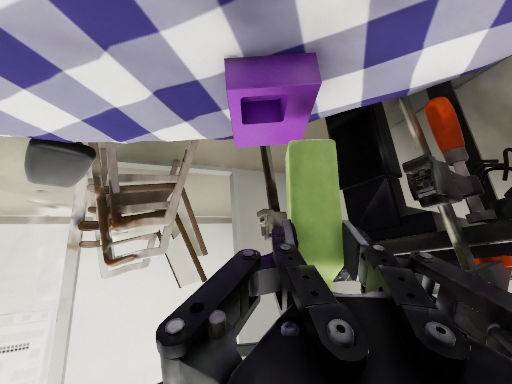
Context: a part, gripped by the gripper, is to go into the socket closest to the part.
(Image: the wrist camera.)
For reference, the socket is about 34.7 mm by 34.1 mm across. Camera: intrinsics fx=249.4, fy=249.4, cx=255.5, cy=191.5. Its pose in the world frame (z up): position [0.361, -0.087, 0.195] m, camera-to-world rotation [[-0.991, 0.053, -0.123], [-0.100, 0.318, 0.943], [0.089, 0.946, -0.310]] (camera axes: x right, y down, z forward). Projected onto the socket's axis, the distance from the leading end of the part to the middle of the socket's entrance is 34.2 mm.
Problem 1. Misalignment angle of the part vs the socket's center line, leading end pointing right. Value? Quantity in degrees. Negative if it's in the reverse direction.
6
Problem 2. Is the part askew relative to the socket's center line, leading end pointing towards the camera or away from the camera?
towards
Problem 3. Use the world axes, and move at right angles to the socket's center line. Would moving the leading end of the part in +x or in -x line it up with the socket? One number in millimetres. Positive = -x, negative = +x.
-29.3
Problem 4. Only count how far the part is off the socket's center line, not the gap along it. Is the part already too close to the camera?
No
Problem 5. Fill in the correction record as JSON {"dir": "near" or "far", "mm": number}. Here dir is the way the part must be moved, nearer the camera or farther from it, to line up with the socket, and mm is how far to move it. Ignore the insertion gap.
{"dir": "near", "mm": 5.6}
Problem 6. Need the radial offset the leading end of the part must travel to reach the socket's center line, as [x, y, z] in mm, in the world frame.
[29.3, 2.9, 0.0]
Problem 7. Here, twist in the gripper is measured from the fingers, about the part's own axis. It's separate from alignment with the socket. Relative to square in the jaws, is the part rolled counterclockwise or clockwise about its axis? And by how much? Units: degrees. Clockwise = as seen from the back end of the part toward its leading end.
0°
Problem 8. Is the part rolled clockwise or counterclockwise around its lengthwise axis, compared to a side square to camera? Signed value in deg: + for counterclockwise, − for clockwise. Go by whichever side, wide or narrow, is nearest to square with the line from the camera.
-11
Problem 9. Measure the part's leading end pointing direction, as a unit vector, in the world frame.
[-0.07, -0.10, -0.99]
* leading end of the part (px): (308, 147)
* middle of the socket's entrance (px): (263, 110)
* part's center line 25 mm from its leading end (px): (310, 180)
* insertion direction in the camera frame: [-0.09, -0.95, 0.31]
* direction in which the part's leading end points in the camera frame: [-0.01, -0.98, 0.22]
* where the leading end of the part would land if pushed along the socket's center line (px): (301, 107)
